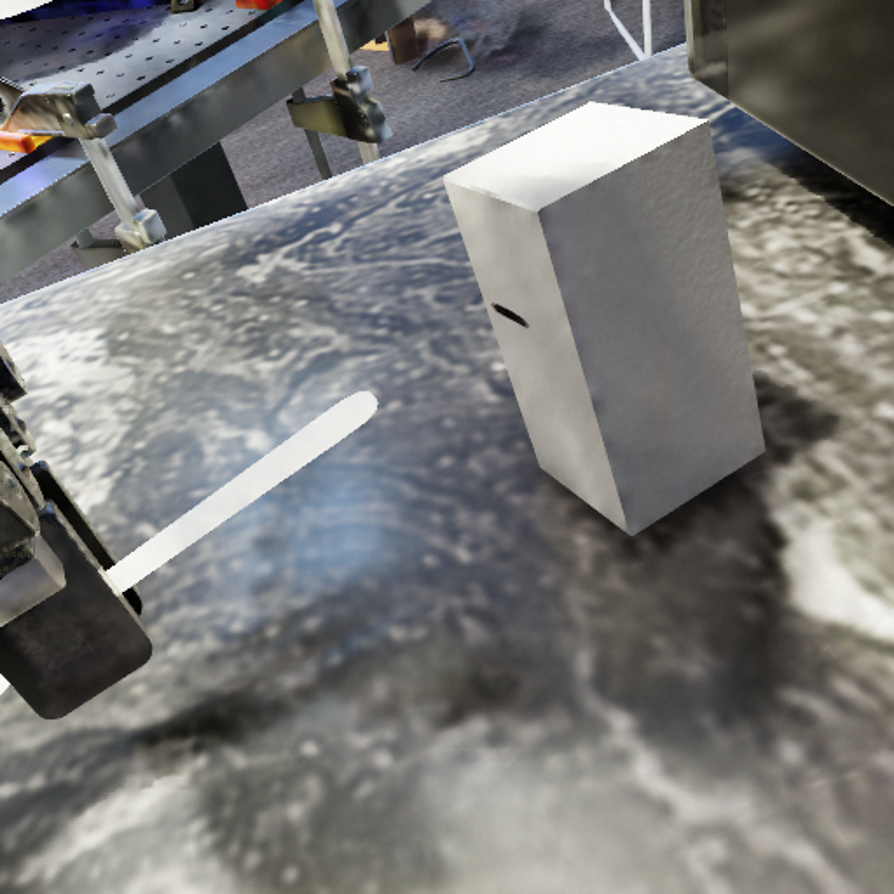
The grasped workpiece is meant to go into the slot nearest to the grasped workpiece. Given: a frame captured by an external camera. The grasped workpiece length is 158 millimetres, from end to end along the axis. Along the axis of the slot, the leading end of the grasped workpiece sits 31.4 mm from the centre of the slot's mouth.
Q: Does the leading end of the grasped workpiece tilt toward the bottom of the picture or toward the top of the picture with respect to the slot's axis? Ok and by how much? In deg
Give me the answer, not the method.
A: Up, 7°
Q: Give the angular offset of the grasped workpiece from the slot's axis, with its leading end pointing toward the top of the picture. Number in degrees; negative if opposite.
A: +7
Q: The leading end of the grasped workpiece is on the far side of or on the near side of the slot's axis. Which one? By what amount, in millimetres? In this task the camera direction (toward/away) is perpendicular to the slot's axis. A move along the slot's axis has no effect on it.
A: Far side, 5.4 mm
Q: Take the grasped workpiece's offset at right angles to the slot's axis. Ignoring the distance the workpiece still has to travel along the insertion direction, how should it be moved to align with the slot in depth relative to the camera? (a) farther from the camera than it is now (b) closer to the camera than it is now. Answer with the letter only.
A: b
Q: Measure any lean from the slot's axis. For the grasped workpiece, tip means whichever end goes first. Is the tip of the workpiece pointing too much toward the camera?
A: Yes
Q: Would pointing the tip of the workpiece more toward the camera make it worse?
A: Yes
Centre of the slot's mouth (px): (509, 314)
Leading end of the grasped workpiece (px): (372, 395)
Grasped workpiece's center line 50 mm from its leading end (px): (162, 549)
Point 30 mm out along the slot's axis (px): (381, 385)
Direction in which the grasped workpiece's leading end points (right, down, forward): [0.79, -0.59, 0.16]
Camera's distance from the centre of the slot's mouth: 19.5 cm
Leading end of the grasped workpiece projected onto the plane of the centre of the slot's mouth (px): (503, 323)
